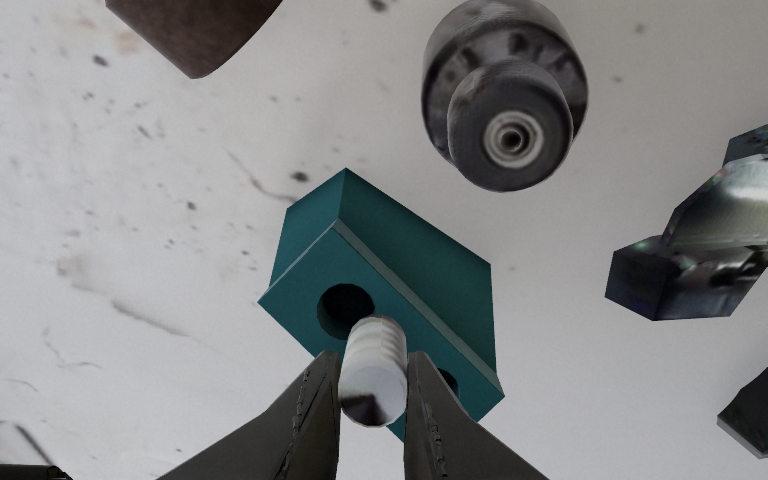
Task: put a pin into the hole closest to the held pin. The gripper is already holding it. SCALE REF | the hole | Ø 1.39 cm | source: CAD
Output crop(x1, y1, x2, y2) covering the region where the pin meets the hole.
crop(270, 240, 510, 480)
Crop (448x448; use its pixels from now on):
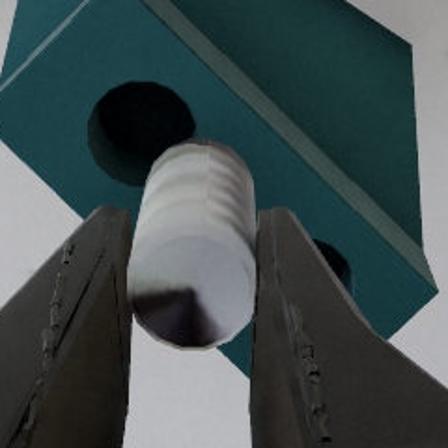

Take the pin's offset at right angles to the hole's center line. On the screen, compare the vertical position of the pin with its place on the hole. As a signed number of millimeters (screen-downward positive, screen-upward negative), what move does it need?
-0.7 mm

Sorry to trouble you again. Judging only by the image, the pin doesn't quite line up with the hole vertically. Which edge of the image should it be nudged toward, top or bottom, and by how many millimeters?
Top, 0.7 mm

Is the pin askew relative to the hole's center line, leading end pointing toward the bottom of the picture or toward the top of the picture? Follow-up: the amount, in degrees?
down, 1°
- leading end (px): [199, 187]
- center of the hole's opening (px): [141, 134]
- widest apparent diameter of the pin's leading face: 108 px
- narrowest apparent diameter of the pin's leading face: 102 px
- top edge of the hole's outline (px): [141, 79]
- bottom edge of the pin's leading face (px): [200, 240]
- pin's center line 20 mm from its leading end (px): [196, 236]
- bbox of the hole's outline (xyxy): [87, 81, 195, 186]
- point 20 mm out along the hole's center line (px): [130, 173]
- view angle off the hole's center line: 14°

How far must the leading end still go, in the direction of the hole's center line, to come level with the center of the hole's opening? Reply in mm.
Hard to tell when looking along the axis: about 14 to 35 mm. A side view would settle it.
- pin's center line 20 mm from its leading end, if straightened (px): [194, 240]
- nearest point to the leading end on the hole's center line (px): [127, 181]
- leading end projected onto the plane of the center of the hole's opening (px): [205, 139]
